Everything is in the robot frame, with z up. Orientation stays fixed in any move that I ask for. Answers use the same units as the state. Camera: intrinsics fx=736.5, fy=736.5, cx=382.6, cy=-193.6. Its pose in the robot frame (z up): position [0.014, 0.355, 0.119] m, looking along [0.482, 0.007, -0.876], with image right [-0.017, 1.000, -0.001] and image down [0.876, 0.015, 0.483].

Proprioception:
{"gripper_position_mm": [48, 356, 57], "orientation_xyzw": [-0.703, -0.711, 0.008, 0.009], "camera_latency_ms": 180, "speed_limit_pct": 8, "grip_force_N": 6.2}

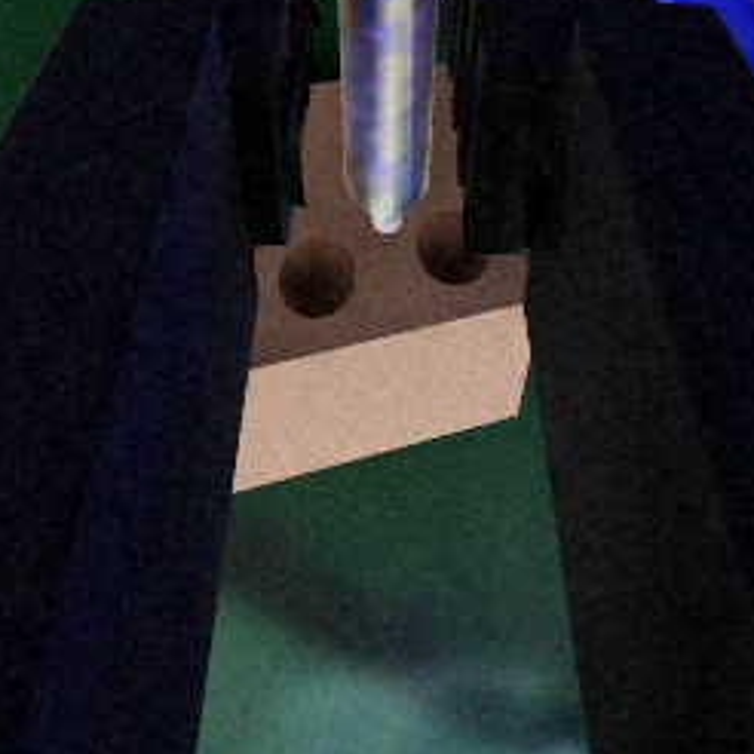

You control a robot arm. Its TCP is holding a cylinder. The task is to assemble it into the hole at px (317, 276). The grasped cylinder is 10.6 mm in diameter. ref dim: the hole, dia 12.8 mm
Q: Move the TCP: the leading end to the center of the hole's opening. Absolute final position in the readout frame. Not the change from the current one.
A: [78, 345, 48]
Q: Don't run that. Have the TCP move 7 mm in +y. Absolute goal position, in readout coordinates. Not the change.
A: [48, 363, 57]
